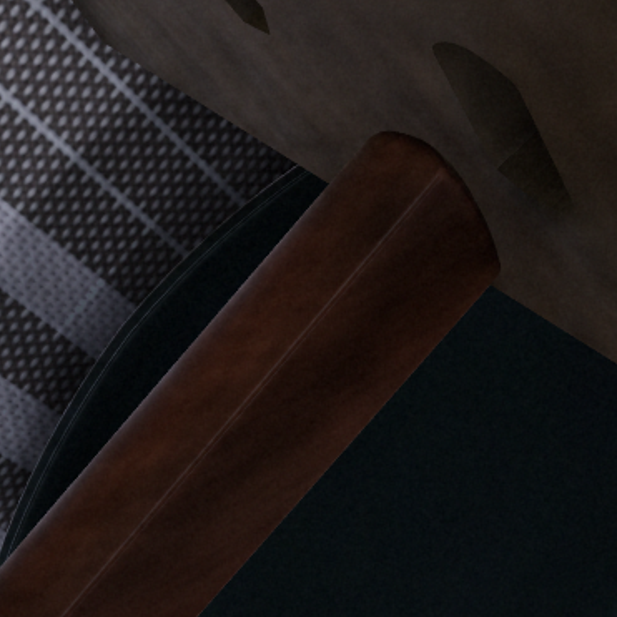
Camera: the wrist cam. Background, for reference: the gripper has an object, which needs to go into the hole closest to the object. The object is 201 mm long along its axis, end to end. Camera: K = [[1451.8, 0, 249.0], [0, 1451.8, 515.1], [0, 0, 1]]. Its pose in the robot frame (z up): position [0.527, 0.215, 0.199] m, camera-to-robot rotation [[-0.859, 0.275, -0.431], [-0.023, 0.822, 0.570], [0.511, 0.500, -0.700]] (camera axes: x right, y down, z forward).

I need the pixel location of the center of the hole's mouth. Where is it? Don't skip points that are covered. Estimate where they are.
[504, 129]

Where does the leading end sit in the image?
[453, 185]

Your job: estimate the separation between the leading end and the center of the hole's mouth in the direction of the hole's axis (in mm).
3.7

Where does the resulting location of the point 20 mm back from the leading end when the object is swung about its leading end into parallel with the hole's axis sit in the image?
[283, 352]

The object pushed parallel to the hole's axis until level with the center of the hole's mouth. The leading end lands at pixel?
[485, 154]

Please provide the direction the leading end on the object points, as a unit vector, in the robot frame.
[-0.81, -0.57, -0.13]

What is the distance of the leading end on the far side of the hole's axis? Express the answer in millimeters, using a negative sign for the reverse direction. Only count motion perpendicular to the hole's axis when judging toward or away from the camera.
7.9

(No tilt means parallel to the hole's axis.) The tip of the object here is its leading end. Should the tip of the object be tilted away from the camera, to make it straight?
No

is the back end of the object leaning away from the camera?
no

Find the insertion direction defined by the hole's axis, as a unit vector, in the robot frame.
[-0.81, -0.58, 0.00]

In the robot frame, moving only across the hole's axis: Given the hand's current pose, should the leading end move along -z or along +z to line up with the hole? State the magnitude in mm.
5.6 mm +z

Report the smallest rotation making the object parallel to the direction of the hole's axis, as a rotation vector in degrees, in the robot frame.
[-4, 6, 1]

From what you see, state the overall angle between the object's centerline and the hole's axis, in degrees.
7
